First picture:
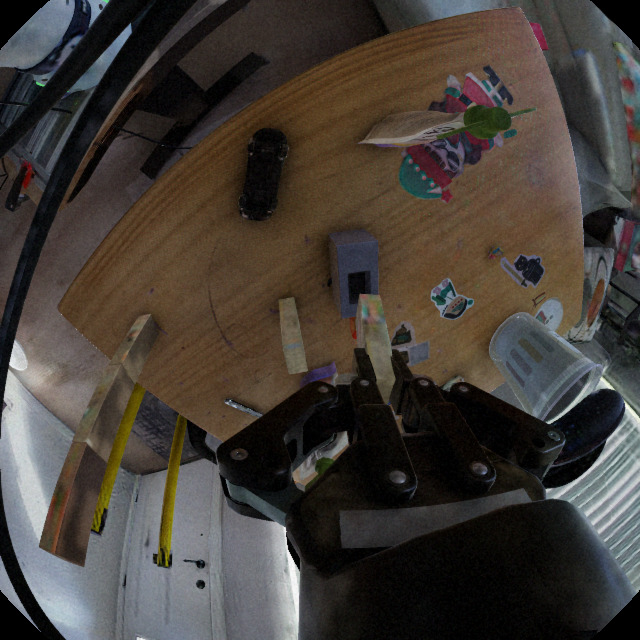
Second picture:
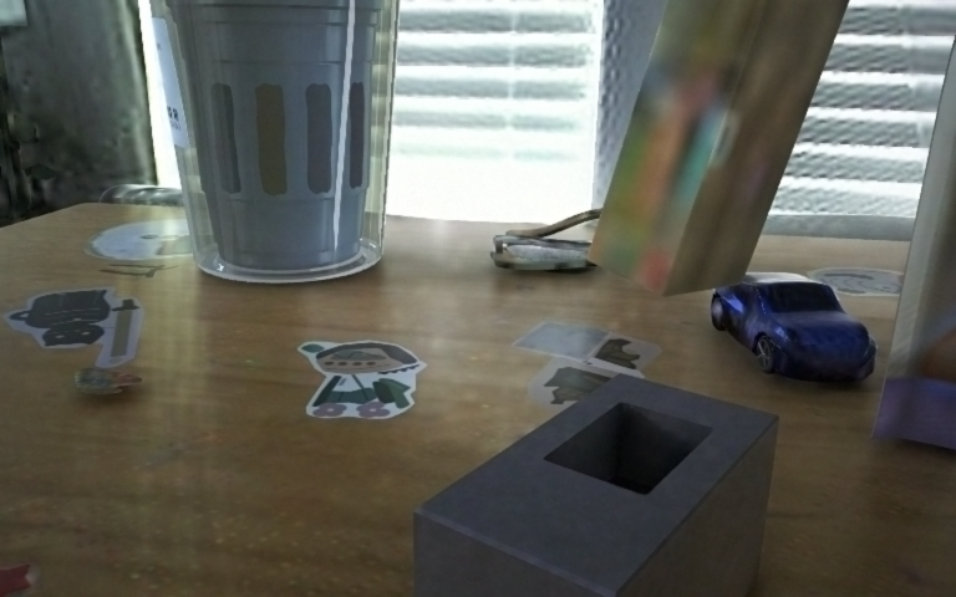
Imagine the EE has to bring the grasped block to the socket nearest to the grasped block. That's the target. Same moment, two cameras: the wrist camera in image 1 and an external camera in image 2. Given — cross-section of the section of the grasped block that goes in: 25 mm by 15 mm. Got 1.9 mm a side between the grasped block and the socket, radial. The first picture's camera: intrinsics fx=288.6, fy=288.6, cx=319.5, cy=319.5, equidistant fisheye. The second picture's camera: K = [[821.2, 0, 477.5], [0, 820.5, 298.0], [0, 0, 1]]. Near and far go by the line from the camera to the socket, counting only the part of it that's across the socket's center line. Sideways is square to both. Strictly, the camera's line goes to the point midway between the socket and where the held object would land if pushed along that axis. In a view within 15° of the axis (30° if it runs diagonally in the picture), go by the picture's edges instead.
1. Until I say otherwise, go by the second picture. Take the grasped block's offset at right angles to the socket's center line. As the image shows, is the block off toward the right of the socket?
Yes

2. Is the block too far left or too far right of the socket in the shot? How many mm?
Right, 3 mm

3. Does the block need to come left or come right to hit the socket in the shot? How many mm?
Left, 3 mm

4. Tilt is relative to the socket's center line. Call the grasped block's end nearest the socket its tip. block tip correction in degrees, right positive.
13

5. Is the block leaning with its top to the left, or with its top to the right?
Top to the right
